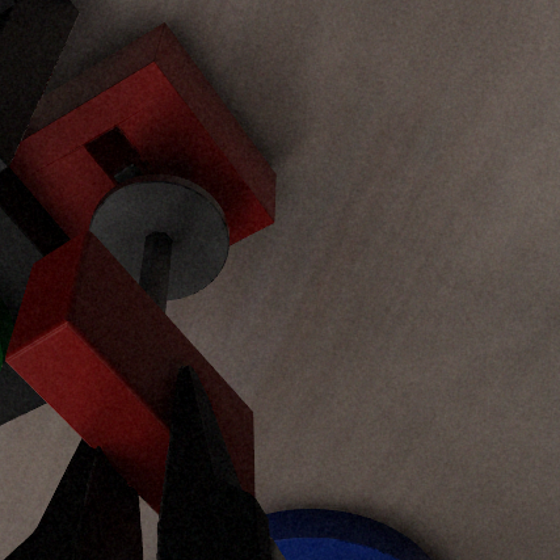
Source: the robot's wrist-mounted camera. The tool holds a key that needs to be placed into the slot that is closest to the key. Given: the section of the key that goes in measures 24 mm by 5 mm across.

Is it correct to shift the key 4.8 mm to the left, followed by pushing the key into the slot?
Not yet. Tilt the key's rear end 2 degrees to the left and 3 degrees away from the viewer, pivoting on its leading end. Twist it 2 degrees clockwise, as seen from its rear end. Then make that move, and push it straight in.
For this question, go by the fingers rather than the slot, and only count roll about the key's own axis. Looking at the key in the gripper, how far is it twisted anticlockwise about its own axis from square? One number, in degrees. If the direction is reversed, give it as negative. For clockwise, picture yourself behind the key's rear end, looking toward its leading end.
13
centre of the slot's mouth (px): [141, 186]
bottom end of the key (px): [163, 202]
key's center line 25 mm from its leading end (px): [154, 273]
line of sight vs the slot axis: 32 degrees
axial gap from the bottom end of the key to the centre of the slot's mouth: 3.7 mm
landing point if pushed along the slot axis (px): [165, 192]
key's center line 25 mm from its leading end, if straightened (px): [147, 277]
